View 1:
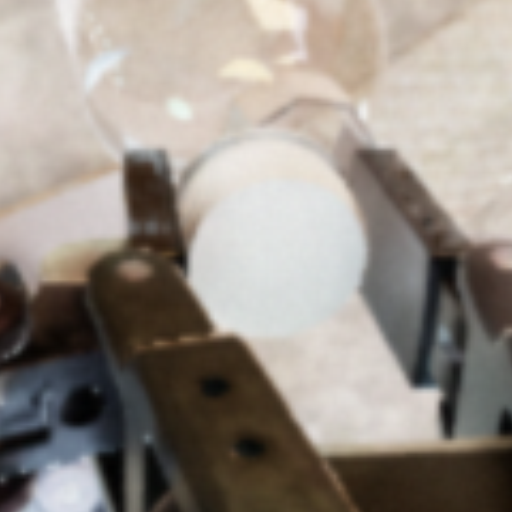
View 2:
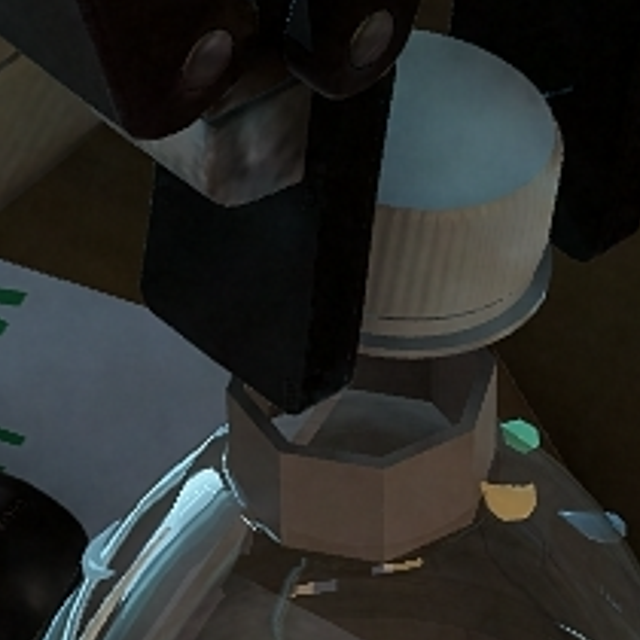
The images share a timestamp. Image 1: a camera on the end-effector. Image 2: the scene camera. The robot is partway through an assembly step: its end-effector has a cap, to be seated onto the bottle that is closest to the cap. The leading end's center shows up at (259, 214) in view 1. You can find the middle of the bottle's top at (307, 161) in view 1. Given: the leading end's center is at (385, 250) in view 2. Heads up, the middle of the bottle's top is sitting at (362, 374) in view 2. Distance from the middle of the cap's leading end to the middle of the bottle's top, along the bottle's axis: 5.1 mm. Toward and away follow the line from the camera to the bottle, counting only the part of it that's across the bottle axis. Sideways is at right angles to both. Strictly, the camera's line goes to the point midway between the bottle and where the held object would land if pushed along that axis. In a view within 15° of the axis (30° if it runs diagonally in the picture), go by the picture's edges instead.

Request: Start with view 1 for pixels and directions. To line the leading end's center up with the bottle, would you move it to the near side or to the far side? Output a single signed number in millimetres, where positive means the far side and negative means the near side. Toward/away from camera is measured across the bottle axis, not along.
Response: -0.4
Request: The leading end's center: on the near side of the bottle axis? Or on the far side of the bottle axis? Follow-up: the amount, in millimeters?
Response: 0.4 mm to the far side
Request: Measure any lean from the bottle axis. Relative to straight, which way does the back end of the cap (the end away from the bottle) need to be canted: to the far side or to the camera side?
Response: Far side
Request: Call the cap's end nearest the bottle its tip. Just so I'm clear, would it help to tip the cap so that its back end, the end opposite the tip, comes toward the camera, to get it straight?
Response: No
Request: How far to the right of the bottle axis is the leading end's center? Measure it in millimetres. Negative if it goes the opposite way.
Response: -11.3
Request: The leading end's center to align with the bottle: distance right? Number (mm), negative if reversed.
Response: 11.3
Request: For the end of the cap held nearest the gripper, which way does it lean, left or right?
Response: left
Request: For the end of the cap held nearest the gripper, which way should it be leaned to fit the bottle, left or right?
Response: right
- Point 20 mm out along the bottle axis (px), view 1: (350, 220)
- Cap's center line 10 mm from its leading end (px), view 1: (270, 243)
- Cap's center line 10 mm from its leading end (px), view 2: (399, 165)
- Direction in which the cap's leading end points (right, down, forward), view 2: [-0.16, 0.78, 0.61]
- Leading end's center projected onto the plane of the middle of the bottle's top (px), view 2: (385, 292)
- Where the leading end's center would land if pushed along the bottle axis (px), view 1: (251, 199)
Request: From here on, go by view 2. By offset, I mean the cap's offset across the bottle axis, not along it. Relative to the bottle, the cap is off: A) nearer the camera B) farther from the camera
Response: B
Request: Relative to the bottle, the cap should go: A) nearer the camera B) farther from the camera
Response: A
